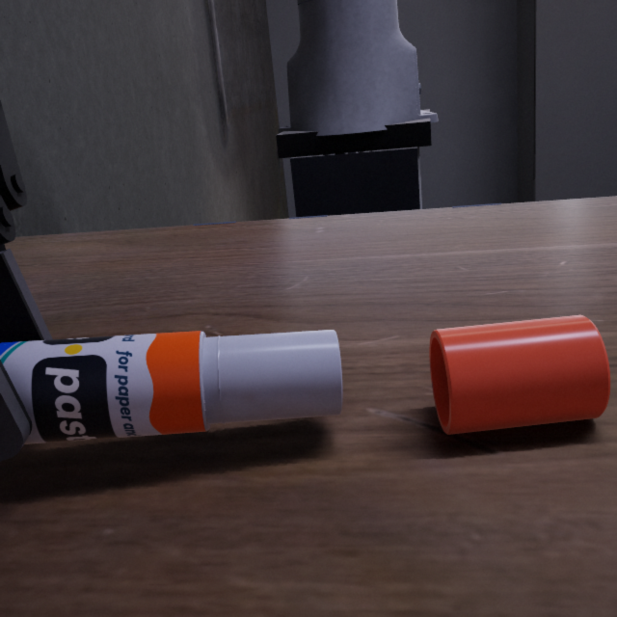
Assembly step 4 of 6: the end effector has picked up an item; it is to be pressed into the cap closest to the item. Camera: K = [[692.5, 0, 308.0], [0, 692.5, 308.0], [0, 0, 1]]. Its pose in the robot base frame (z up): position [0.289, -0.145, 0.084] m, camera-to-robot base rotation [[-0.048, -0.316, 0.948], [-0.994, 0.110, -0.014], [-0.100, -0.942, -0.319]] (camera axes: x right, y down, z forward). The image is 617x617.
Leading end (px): (337, 372)
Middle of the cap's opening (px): (439, 381)
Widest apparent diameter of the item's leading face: 86 px
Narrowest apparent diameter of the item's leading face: 9 px
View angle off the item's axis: 84 deg
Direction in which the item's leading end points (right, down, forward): [1.00, -0.06, 0.07]
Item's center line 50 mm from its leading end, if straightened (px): (132, 393)
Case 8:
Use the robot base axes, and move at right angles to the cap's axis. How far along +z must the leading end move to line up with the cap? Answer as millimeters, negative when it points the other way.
-3.8
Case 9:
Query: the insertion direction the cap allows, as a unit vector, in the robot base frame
[-0.02, -1.00, 0.00]
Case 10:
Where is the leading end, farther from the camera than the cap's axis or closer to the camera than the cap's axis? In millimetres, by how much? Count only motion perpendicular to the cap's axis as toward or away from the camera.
Farther, 1.6 mm
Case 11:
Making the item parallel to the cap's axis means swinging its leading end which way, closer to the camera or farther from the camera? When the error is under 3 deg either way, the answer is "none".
Closer
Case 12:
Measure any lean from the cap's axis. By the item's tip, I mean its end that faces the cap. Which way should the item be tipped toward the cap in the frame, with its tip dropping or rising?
rising
